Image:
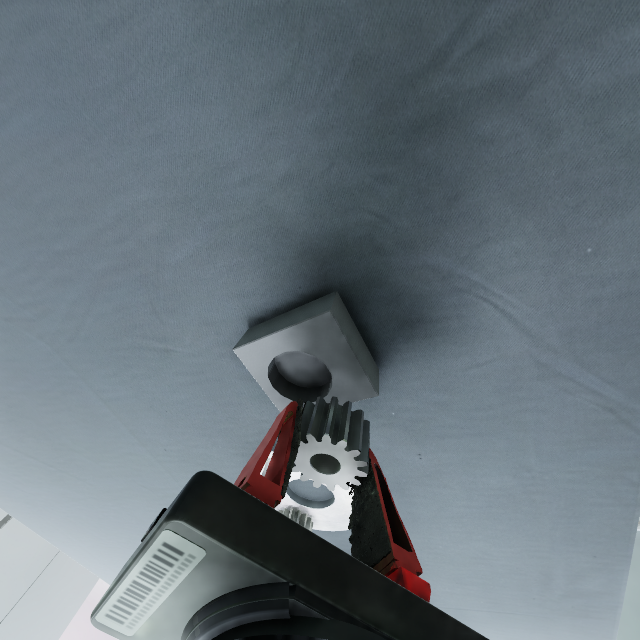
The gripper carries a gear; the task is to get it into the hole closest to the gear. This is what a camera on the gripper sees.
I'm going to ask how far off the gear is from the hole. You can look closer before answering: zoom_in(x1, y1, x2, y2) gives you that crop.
zoom_in(210, 240, 480, 510)
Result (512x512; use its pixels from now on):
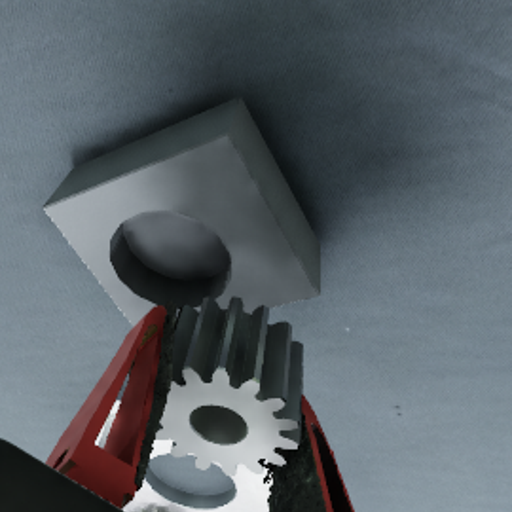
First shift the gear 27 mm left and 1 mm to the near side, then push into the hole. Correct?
Yes. It's already straight, so go ahead.
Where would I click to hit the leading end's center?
(233, 349)
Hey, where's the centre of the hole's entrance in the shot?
(169, 262)
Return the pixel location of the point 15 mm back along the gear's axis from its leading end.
(224, 391)
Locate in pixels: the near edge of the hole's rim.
(180, 213)
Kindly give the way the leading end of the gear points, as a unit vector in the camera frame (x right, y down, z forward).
[0.19, -0.46, 0.87]
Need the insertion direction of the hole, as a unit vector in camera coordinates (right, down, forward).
[0.18, -0.48, 0.86]
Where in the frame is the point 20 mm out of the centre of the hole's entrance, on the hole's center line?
(154, 304)
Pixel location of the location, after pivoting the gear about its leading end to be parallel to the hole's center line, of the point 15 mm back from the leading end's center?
(225, 392)
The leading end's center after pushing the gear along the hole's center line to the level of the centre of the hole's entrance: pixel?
(243, 285)
